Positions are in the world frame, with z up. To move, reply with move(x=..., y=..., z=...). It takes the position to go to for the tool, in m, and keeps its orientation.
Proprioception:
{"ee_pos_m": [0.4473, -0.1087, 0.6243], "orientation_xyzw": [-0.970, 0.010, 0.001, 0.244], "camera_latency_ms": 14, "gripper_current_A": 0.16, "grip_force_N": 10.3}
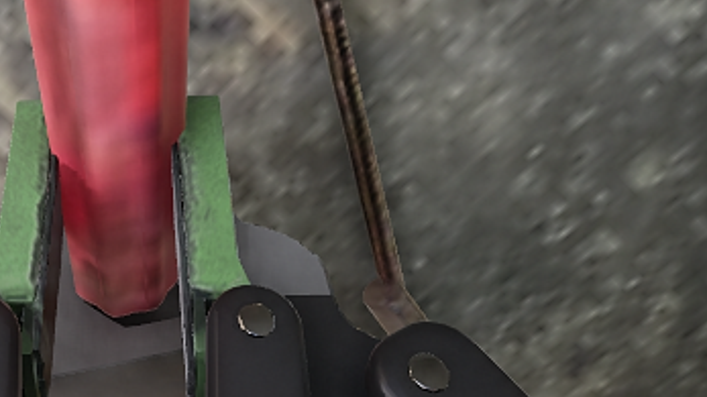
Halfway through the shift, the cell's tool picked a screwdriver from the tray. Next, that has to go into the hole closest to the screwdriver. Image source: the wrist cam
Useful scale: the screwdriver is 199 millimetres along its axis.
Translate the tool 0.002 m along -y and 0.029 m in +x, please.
move(x=0.4763, y=-0.1107, z=0.6243)
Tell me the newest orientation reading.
[-0.970, 0.010, 0.001, 0.244]
